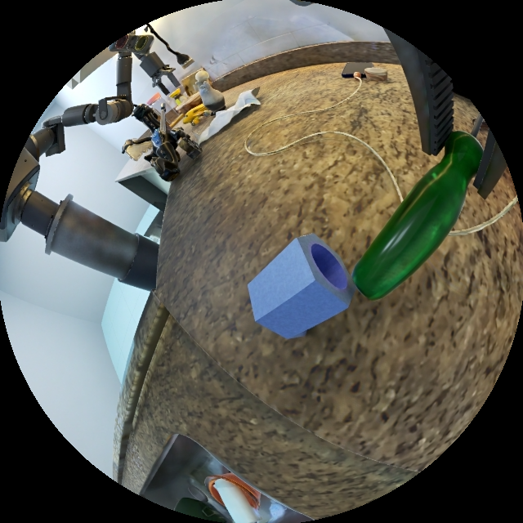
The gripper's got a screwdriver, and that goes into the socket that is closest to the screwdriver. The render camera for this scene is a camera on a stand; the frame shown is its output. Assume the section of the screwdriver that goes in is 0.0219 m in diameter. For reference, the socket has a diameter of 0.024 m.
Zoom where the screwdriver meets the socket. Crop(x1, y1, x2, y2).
crop(263, 190, 523, 450)
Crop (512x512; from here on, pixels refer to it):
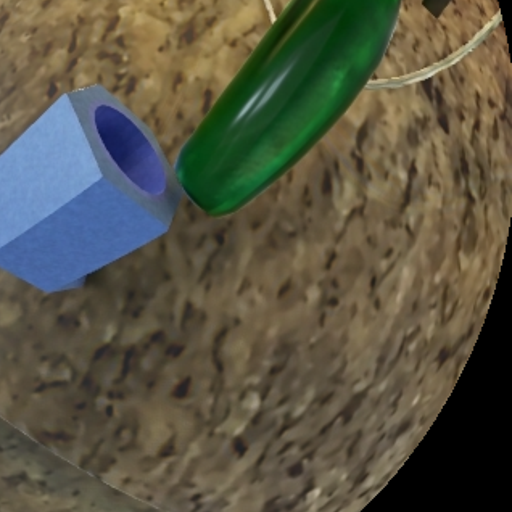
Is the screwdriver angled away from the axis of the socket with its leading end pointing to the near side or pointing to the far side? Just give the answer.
Near side
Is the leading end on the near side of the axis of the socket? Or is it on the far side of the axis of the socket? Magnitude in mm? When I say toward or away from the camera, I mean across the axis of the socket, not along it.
3 mm to the far side
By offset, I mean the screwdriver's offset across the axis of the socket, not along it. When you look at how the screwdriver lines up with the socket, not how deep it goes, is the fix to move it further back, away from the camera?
No
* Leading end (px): (193, 195)
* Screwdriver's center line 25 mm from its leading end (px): (272, 113)
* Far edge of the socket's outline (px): (148, 141)
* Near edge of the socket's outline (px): (110, 156)
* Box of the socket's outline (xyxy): [94, 105, 165, 195]
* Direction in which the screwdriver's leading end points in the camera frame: [-0.51, 0.70, 0.50]
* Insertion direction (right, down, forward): [-0.56, 0.58, 0.60]
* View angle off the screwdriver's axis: 75°
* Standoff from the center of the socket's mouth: 5 mm
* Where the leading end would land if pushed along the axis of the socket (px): (176, 206)
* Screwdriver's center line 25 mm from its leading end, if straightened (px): (284, 128)
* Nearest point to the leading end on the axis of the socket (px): (148, 135)
